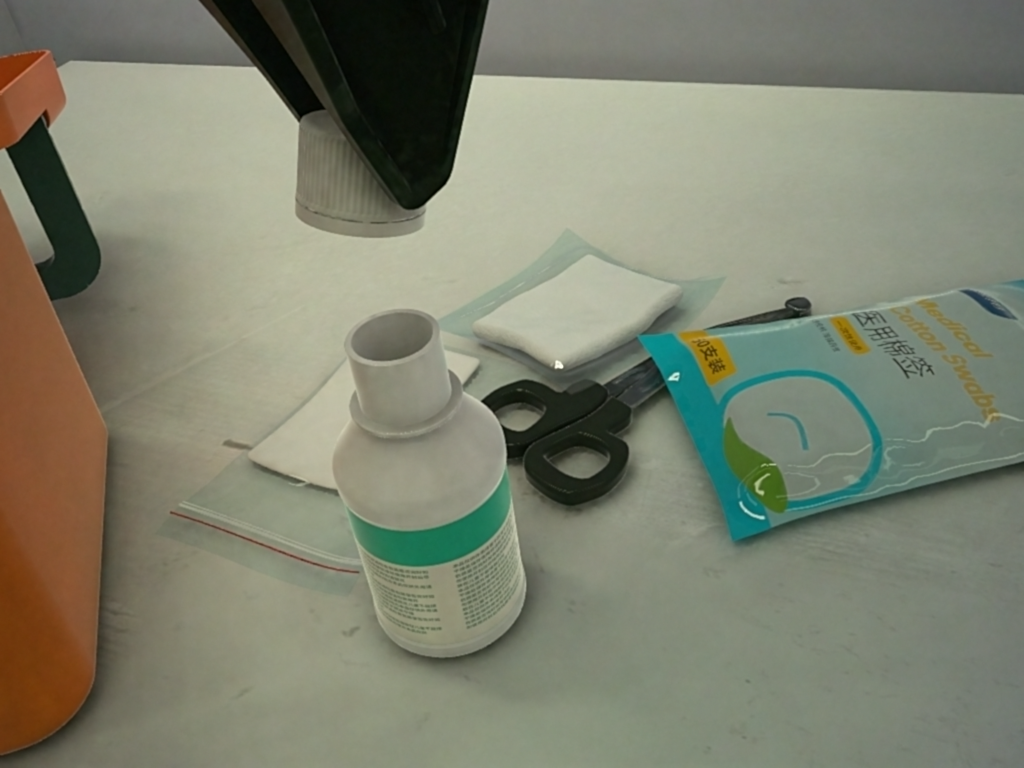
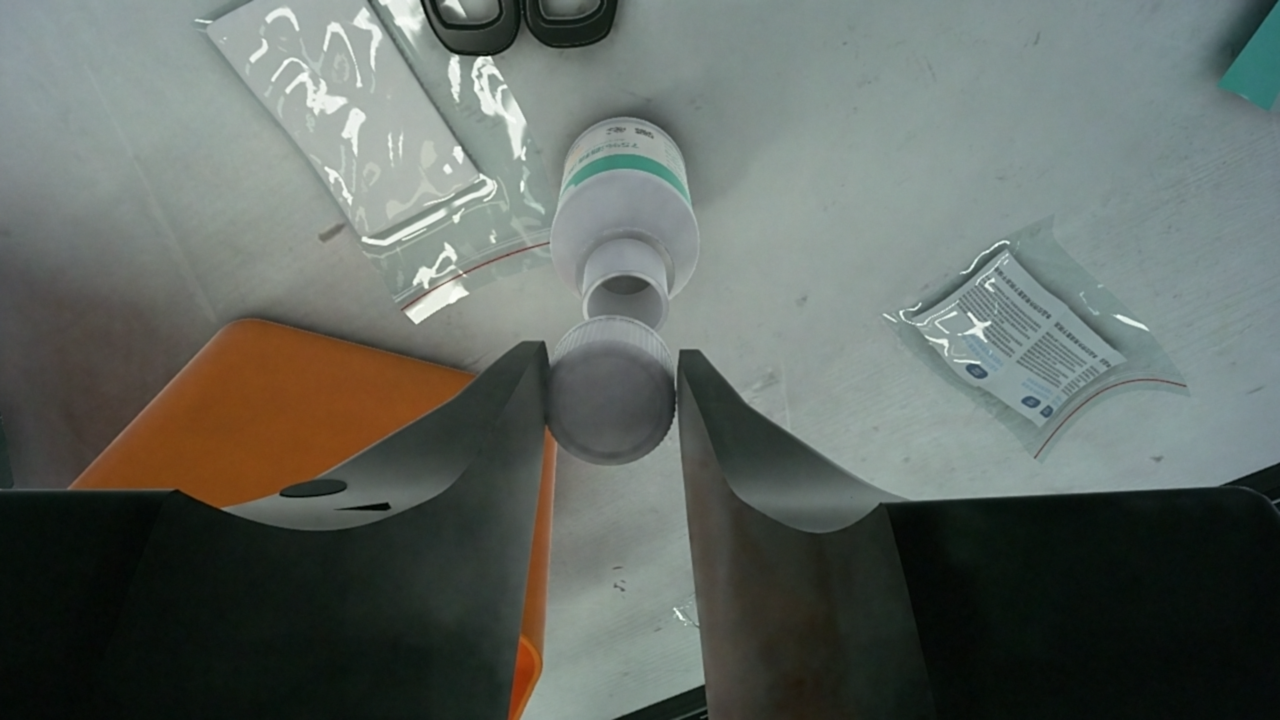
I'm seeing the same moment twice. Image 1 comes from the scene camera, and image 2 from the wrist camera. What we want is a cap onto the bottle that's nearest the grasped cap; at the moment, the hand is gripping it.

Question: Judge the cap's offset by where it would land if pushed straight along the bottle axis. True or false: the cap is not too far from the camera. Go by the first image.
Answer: False

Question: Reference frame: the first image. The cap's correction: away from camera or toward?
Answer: Toward the camera.

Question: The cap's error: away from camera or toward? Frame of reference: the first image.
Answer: Away from the camera.

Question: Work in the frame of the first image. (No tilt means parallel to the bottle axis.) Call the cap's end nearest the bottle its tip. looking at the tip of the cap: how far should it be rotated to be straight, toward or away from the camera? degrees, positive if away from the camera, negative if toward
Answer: +8°

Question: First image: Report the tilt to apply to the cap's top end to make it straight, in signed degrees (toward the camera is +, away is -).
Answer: +8°

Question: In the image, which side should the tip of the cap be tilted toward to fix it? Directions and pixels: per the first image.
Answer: Right

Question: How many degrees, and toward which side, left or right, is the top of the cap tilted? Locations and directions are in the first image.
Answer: 16 degrees, right

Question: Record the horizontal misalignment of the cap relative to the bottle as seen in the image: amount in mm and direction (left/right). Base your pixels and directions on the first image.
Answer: 0.8 mm left

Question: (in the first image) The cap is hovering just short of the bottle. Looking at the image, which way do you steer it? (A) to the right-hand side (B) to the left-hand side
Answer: A

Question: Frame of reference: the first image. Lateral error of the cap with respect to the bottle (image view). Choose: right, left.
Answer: Left
